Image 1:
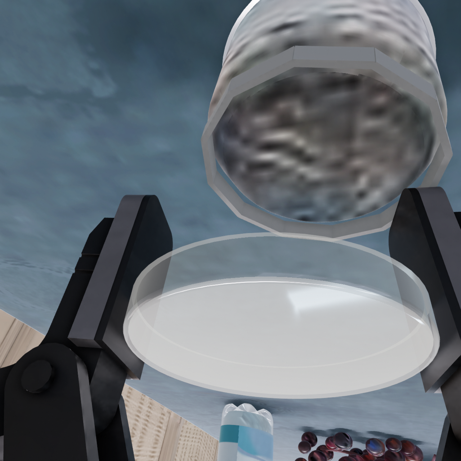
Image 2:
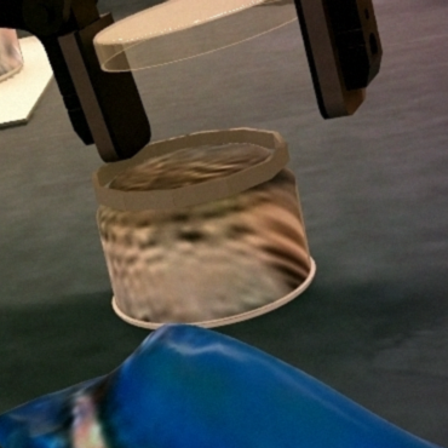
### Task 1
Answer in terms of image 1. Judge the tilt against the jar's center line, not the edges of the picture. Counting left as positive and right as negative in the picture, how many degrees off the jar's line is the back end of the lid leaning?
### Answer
-5°
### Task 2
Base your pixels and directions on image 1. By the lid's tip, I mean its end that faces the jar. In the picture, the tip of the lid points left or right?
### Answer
left
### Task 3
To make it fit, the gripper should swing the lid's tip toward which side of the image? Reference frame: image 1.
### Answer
Right
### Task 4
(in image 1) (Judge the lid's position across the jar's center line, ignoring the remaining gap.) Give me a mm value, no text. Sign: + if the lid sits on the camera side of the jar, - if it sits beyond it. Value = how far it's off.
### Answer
-14.5
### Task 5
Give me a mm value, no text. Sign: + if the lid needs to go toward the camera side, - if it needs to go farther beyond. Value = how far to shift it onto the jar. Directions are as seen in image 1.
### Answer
14.5
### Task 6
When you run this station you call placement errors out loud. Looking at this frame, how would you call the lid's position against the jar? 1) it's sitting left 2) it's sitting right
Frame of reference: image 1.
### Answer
1
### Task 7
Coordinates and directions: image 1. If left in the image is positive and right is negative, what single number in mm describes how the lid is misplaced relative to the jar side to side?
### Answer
+6.2 mm
